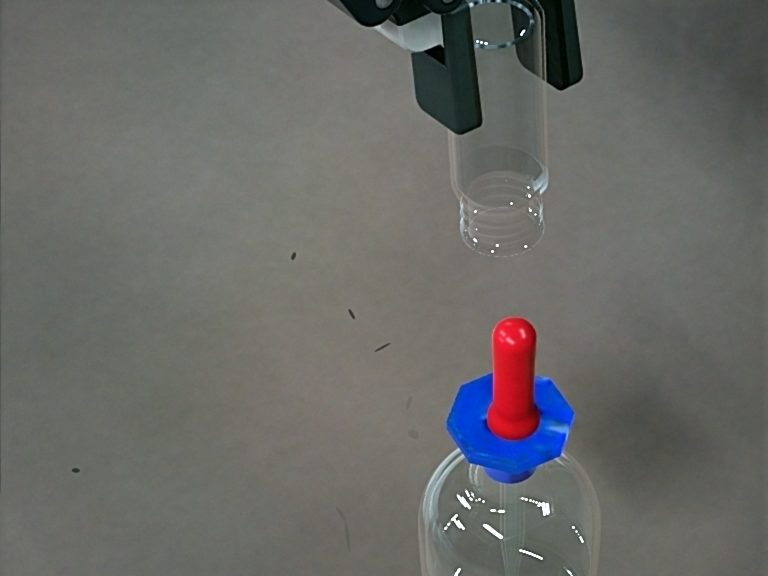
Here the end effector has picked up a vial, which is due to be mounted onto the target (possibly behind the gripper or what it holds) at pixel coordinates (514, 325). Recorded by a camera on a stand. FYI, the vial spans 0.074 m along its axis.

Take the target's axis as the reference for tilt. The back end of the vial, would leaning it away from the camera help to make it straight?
No
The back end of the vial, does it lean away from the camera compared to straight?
Yes
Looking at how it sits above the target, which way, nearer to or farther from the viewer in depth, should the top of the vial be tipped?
Toward the viewer
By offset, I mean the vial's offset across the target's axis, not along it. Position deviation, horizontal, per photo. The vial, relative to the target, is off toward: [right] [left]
Left
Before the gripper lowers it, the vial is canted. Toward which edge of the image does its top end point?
Left
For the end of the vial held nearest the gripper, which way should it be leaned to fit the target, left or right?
right
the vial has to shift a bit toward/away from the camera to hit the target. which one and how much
toward, 5.0 mm
